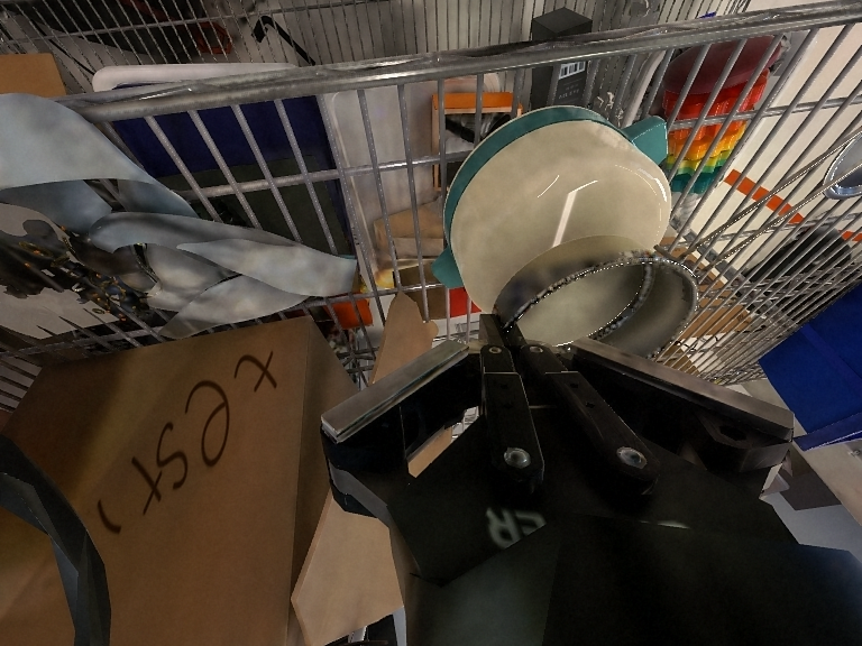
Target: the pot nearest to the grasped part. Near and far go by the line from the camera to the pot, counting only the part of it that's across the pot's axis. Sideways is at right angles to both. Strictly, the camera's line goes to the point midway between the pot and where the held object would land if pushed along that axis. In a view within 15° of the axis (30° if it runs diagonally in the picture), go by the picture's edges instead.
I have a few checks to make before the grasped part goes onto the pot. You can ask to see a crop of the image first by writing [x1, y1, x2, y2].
[370, 60, 750, 440]
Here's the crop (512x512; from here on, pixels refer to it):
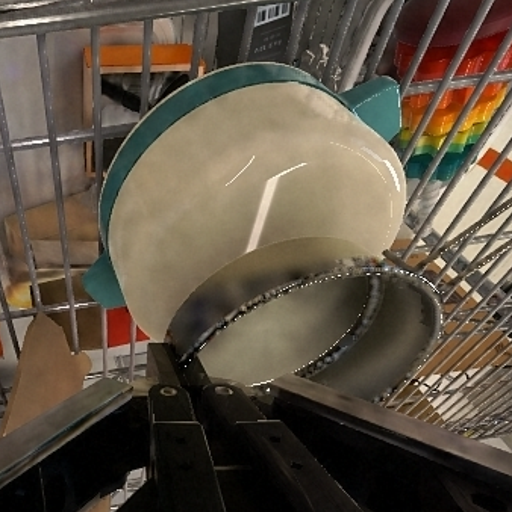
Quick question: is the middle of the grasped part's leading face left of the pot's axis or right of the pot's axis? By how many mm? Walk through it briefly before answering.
Leading end at (265, 325), pot at (266, 279)
Gap along the axis ≈ 19.9 mm
Pushed straight on, it lands at (246, 292)
Its miss has a component of 23.7 px left
Scale that way ≈ 2.49 px/mm
Offset = 23.7 / 2.49 = 9.5 mm
Final answer: Left, 9.5 mm
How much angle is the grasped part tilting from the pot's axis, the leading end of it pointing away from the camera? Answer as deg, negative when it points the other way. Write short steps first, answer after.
Leading end at (265, 325)
20 mm back along its center line: (287, 361)
If it were straight, that would be at (287, 364)
The difference has a component of 2.2 px towards the camera
At about 1.25 px/mm, that's 2.2 / 1.25 = 1.8 mm
Its tail end leans asin(1.8 / 20) = 5° that way, so its leading end points away from the camera
Final answer: 5
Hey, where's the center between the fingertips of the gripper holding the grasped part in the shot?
(167, 366)
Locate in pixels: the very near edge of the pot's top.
(219, 197)
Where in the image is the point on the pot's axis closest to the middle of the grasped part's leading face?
(287, 312)
